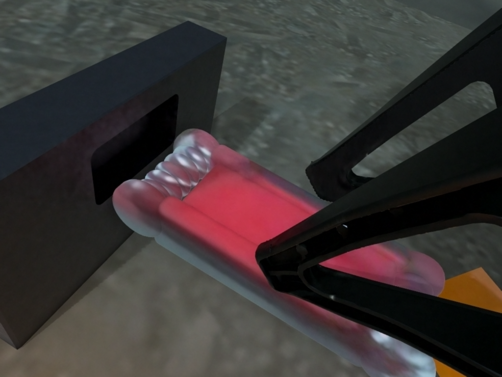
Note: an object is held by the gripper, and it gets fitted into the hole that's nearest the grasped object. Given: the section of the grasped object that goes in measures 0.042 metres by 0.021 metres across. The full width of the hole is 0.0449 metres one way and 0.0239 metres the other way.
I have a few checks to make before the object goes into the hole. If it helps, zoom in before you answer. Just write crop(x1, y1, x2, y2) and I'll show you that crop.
crop(60, 20, 330, 290)
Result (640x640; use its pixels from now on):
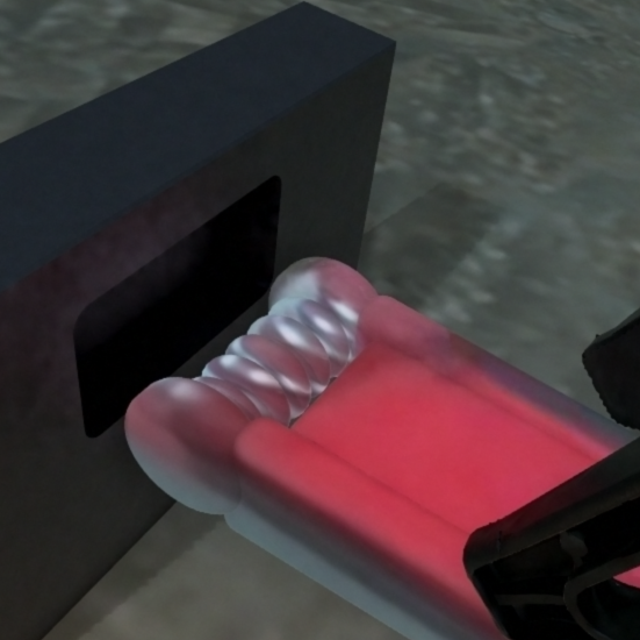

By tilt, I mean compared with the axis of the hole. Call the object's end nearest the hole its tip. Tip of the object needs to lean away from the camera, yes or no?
Yes

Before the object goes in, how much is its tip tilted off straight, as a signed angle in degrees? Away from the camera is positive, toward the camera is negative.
-2.0°

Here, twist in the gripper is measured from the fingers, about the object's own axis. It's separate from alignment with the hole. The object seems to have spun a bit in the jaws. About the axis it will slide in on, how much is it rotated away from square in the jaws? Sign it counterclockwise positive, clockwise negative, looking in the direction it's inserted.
4.0°

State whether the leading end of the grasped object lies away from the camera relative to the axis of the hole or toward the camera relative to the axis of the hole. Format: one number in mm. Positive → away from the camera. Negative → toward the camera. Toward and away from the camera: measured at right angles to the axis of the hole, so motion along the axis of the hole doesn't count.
7.1

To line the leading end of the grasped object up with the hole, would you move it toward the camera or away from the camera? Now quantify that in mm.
toward, 7.1 mm

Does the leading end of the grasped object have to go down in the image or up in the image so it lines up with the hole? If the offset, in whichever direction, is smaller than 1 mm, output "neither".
up

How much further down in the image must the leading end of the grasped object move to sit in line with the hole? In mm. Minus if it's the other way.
-4.4

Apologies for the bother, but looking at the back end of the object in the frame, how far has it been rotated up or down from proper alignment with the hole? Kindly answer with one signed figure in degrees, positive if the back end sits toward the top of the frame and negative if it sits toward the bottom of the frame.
-2.6°

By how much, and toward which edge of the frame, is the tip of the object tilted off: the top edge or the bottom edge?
2.6° toward the top edge

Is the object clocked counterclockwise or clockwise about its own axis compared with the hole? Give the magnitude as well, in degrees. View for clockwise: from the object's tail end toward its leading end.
counterclockwise, 1.4°

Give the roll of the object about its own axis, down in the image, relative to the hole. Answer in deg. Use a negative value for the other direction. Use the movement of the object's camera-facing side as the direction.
1.4
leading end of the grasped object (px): (211, 343)
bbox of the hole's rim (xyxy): [70, 168, 283, 447]
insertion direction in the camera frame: [-0.88, -0.45, 0.16]
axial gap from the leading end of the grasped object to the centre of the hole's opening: 2.8 mm
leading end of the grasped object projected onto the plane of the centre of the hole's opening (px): (196, 336)
